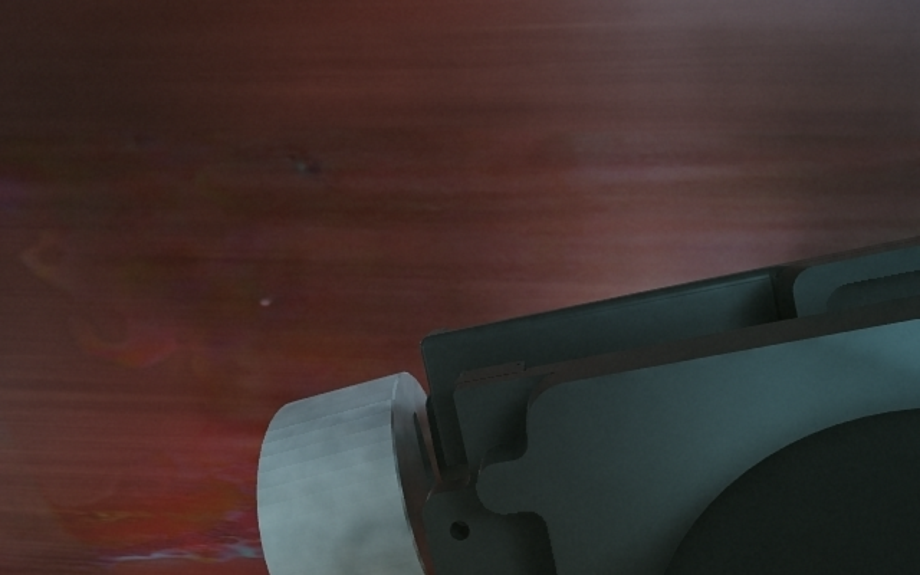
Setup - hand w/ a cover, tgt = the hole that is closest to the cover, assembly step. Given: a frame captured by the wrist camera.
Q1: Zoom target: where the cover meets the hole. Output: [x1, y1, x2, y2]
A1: [300, 315, 560, 575]
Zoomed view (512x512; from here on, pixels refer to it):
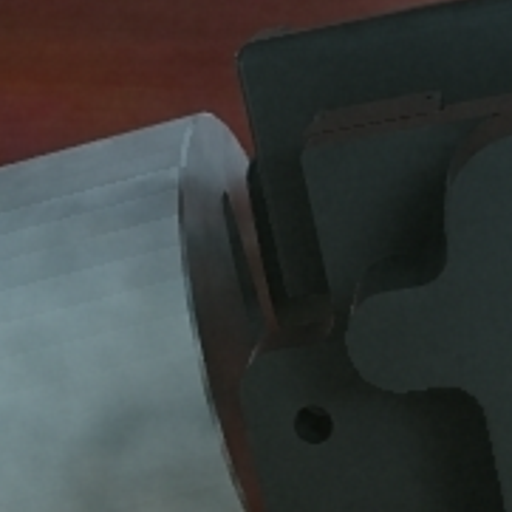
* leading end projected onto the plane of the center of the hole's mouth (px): (247, 279)
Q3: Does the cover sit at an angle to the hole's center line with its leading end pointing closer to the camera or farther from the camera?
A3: closer
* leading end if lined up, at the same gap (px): (275, 316)
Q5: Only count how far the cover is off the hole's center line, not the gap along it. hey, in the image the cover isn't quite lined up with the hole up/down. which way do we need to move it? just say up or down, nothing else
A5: down
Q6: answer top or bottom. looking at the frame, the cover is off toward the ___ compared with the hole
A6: top
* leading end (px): (265, 274)
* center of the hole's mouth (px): (257, 320)
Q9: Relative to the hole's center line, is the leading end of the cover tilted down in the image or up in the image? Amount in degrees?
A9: up, 1°
